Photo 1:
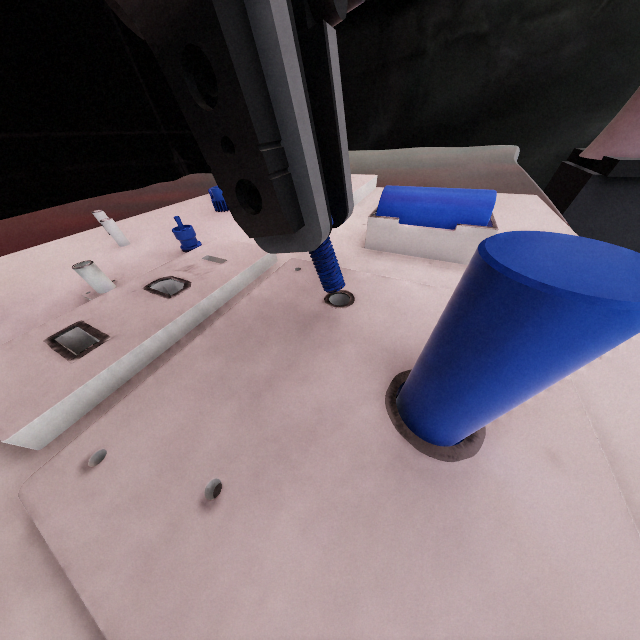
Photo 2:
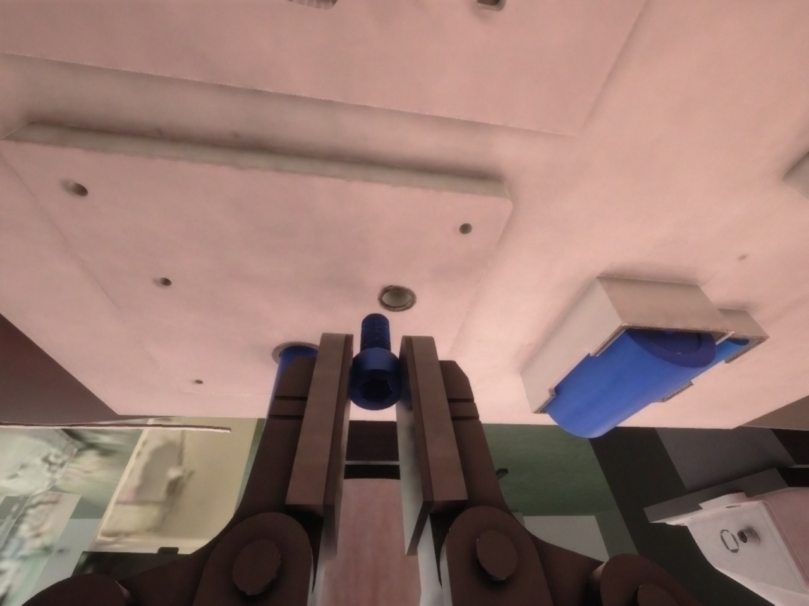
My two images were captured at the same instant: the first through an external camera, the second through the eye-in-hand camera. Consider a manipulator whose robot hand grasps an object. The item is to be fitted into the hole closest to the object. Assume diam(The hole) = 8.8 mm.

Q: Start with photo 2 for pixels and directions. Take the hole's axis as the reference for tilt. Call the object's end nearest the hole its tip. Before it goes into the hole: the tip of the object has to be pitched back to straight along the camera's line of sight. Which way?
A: Toward the lens

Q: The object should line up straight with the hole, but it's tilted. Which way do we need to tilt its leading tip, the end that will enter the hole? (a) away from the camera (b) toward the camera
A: b

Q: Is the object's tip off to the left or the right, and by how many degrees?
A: The left, 1.6°

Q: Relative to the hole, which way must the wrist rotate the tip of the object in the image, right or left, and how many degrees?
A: Right, 1.6 degrees

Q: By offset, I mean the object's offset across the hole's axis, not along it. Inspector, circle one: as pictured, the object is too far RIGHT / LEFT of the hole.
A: Left

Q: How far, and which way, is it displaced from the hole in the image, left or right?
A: 6.4 mm left

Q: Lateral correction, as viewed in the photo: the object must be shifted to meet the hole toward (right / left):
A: Right
